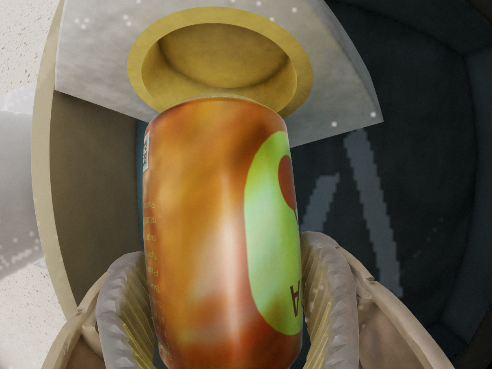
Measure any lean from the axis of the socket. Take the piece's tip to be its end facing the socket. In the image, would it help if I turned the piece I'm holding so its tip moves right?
Yes

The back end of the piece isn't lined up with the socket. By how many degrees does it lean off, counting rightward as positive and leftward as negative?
+8°

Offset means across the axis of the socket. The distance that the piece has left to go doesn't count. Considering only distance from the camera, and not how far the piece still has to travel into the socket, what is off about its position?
It is too far from the camera

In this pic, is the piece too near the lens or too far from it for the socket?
Too far

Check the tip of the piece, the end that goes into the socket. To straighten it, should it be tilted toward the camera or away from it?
Away from it

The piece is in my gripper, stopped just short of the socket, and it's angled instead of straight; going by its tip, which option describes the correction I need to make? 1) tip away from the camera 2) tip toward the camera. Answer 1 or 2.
1
